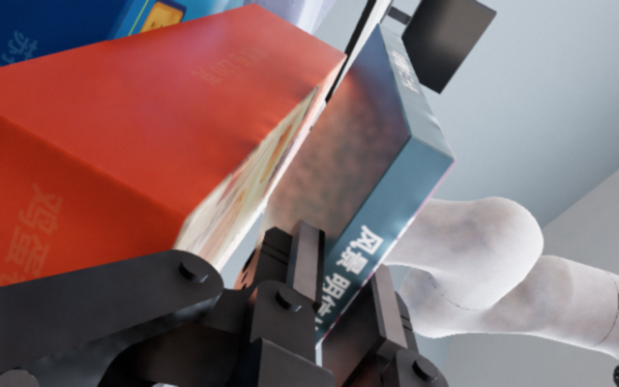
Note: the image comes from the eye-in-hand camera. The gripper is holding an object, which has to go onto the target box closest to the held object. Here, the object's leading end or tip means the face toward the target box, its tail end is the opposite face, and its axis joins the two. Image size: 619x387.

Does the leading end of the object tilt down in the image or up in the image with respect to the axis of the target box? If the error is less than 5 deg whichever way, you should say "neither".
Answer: neither
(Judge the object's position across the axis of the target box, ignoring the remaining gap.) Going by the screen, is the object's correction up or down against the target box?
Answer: The correction is down on the screen.
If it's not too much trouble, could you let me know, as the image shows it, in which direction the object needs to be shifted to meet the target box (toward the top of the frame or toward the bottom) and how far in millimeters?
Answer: Toward the bottom of the frame, 15.1 mm
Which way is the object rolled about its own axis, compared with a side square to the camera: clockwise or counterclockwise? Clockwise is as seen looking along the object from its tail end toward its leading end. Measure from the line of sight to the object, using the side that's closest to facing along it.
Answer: Counterclockwise
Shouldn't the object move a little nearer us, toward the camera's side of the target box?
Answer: No
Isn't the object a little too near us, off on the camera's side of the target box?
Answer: Yes
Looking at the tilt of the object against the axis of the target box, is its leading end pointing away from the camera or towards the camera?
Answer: Towards
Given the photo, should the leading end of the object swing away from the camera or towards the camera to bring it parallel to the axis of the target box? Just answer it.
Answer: Away
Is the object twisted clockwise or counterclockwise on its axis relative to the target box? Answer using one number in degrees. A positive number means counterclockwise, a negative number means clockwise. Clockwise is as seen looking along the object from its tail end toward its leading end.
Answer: -1
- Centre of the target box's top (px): [256, 196]
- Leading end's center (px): [310, 179]
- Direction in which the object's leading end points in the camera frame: [-0.86, -0.48, -0.17]
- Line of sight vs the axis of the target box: 86 deg
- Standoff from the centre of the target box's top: 15.8 mm
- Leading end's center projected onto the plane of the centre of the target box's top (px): [270, 157]
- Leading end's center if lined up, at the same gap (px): [291, 215]
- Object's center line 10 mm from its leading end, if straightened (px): [335, 193]
